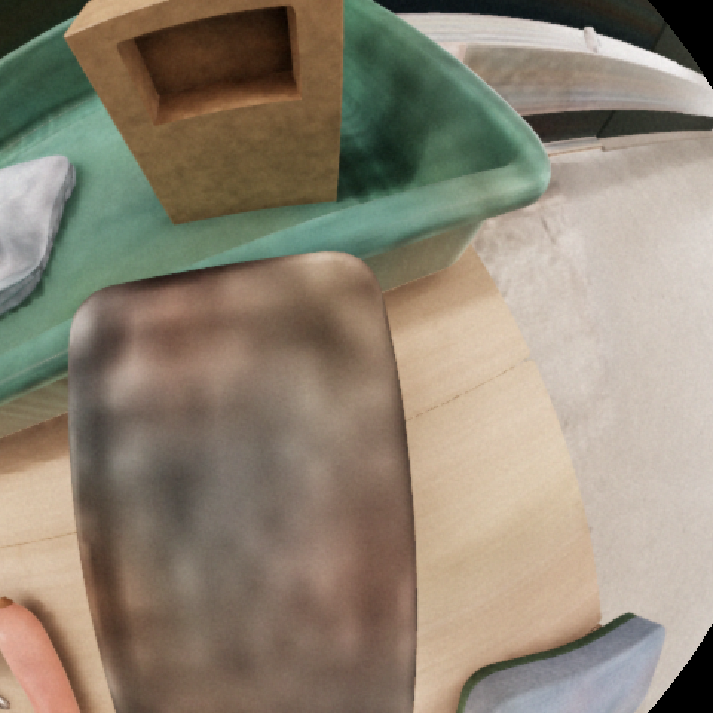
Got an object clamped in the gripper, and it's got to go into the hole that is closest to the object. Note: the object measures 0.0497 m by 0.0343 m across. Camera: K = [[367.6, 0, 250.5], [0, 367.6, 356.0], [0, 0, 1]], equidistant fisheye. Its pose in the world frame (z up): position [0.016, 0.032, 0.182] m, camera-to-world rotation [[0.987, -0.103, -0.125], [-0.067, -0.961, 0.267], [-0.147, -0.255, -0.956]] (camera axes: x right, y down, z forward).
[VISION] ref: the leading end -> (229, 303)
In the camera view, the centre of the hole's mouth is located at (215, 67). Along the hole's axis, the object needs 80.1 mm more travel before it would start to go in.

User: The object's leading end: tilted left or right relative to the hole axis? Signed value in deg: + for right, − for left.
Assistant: -1

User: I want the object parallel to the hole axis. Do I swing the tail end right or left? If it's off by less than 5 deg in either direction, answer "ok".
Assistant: ok

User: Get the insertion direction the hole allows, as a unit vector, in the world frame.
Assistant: [-0.01, 1.00, 0.00]

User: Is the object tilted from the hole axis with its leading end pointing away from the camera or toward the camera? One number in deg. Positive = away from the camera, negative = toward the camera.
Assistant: 0

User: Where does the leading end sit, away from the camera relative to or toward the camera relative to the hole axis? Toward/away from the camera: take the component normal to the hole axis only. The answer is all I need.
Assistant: Away

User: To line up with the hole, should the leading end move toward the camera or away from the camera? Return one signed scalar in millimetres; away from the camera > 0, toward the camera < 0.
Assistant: -4.4

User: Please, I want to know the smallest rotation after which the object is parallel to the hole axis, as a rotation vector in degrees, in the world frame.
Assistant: [0, 0, -1]

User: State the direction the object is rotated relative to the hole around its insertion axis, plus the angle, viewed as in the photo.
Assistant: clockwise, 2°

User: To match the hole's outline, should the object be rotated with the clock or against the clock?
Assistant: against

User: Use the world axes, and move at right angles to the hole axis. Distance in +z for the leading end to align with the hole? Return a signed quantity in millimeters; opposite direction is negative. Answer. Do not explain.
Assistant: 4.4

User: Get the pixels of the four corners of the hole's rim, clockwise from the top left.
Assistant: (114, 43), (294, 4), (302, 99), (154, 126)

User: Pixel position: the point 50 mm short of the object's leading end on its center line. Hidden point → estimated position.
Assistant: (255, 569)

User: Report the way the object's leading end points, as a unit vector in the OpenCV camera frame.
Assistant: [-0.10, -0.96, 0.26]

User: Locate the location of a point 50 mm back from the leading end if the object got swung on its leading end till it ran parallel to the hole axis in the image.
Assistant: (250, 570)

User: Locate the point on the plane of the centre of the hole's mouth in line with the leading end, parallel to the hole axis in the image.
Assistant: (216, 78)
